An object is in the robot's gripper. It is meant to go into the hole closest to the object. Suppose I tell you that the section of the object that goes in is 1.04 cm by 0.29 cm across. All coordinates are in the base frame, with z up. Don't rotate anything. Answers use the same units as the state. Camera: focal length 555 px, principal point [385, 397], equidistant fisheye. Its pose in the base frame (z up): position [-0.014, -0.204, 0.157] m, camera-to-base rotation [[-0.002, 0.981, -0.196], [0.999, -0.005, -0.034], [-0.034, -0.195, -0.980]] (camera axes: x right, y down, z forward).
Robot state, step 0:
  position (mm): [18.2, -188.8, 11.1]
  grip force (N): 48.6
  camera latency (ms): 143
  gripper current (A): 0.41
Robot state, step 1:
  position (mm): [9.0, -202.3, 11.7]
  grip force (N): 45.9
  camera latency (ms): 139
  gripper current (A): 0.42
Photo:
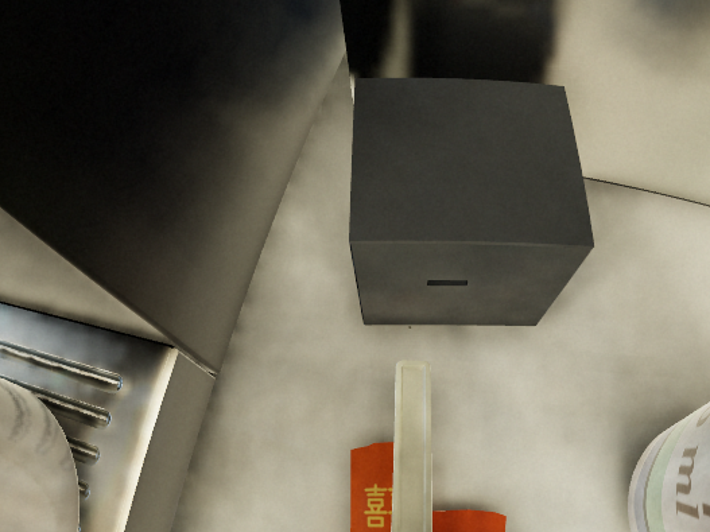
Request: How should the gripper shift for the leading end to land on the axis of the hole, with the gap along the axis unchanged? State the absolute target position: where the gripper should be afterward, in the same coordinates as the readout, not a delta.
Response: [9.0, -192.4, 14.0]

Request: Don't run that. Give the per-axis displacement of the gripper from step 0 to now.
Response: [-9.2, -13.5, 0.6]

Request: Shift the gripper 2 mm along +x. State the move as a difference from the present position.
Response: [2.0, 0.0, 0.0]

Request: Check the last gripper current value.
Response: 0.42 A
